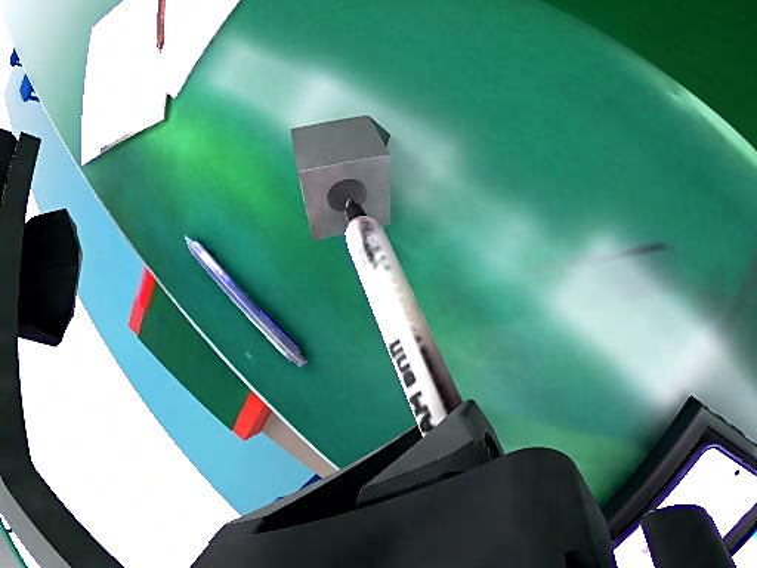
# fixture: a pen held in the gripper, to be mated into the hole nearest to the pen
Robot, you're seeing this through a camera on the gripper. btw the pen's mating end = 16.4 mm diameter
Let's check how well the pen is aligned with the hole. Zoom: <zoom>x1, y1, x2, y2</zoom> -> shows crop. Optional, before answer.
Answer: <zoom>290, 120, 490, 320</zoom>
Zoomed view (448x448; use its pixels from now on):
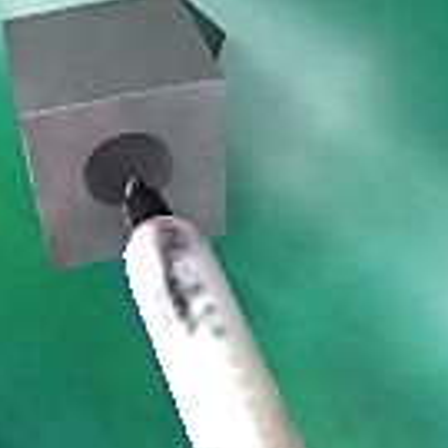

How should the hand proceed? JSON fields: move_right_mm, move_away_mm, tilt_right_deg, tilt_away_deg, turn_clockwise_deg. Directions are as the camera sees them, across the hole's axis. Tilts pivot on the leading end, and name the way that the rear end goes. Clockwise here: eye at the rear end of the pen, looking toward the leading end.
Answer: {"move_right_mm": -0.3, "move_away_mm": 2.6, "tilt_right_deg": -3, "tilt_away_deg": -6, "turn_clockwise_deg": 0}

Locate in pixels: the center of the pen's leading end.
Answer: [134, 180]

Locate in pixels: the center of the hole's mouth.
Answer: [129, 170]

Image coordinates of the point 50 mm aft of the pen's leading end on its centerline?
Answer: [219, 378]

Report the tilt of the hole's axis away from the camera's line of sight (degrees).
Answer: 39°

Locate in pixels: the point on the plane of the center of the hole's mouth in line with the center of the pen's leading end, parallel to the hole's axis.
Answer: [127, 161]

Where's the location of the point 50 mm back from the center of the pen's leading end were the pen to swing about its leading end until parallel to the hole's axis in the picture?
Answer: [196, 368]
